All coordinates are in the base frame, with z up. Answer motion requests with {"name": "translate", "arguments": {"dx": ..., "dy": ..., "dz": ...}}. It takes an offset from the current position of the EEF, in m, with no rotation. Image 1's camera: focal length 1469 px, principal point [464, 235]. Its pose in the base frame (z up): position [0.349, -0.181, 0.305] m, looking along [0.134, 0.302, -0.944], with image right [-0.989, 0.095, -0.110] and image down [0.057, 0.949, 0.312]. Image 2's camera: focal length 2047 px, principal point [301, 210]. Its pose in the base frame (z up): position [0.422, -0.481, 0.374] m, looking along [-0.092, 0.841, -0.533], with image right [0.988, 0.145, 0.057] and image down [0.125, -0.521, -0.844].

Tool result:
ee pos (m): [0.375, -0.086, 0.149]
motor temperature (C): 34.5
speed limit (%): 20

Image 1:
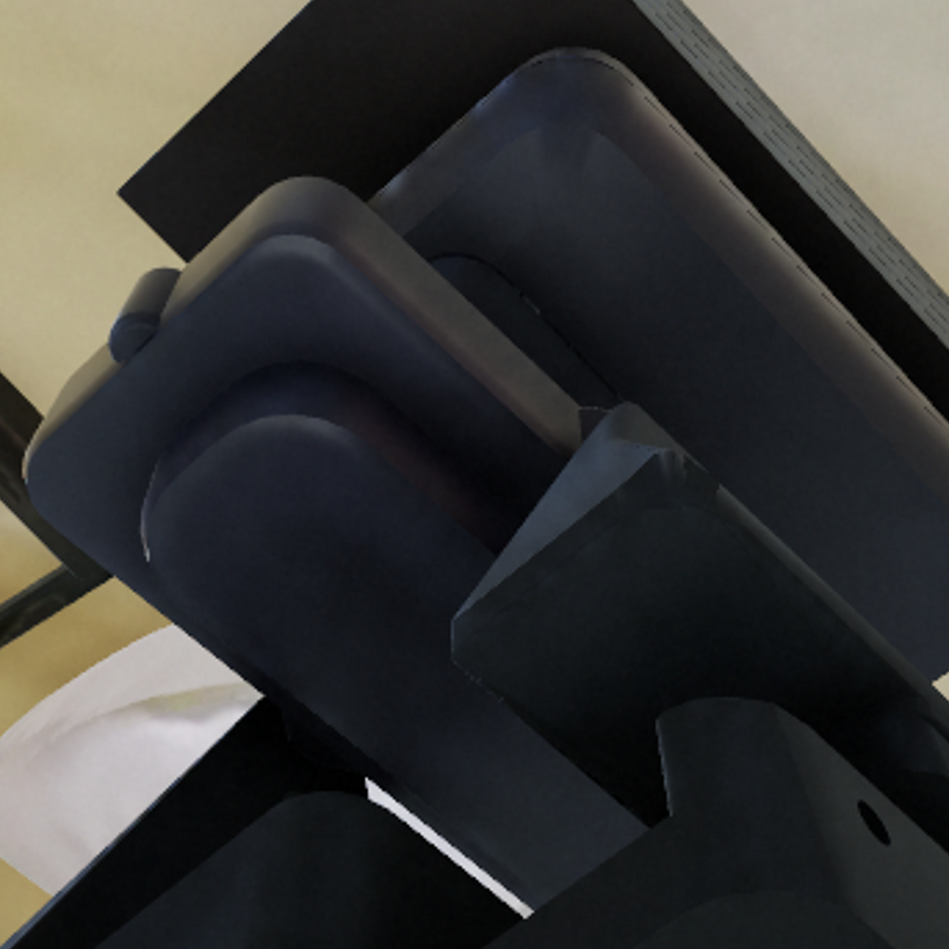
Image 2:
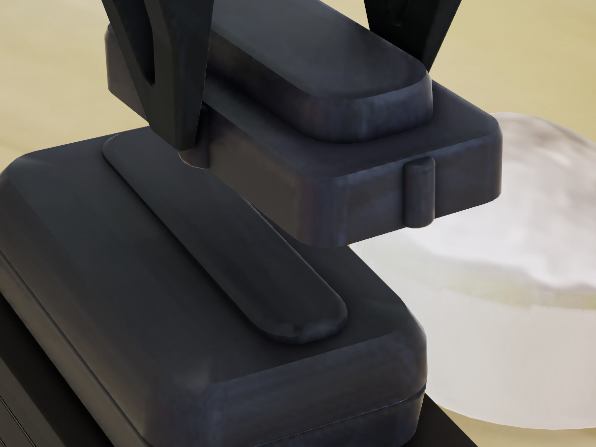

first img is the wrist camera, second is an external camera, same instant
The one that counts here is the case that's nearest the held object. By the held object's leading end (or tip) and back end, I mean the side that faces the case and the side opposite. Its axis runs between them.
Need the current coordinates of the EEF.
[0.375, -0.086, 0.149]

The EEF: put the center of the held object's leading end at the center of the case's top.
{"name": "translate", "arguments": {"dx": -0.018, "dy": 0.014, "dz": -0.034}}
